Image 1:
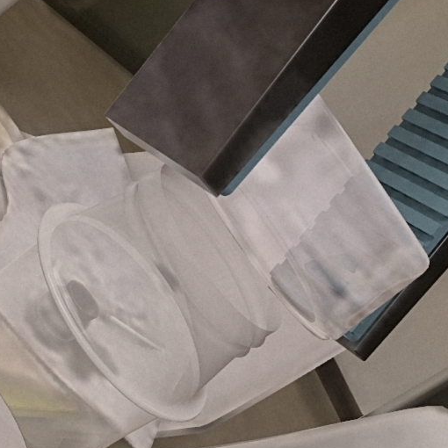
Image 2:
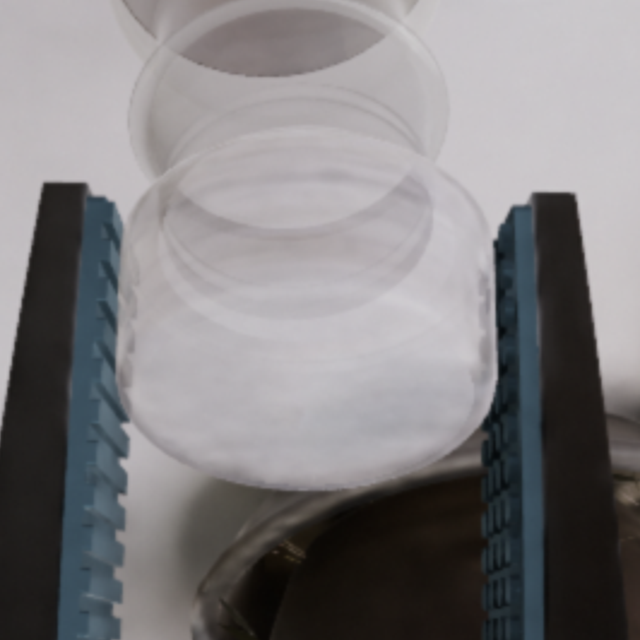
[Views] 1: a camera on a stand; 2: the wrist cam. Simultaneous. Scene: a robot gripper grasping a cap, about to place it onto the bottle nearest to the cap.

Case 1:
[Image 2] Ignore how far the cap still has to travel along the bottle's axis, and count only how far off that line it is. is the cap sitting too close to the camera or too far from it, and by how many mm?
too close to the camera, 1.6 mm
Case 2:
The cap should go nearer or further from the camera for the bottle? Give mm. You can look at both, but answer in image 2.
Further, 1.6 mm.
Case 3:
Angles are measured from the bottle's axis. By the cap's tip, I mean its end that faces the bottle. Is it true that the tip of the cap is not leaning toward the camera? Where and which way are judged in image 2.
No
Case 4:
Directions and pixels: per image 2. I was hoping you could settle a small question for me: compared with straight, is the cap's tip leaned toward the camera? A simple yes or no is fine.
Yes
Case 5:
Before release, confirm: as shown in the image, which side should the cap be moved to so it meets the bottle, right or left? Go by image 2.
Left
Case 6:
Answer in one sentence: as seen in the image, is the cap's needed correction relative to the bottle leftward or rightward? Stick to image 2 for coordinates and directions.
Its needed correction is leftward.
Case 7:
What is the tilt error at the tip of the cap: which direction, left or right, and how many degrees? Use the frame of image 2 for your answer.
Right, 4°
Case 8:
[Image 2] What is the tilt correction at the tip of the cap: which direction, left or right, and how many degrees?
Left, 4°
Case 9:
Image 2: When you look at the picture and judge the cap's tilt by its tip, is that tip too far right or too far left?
The tip is too far right.
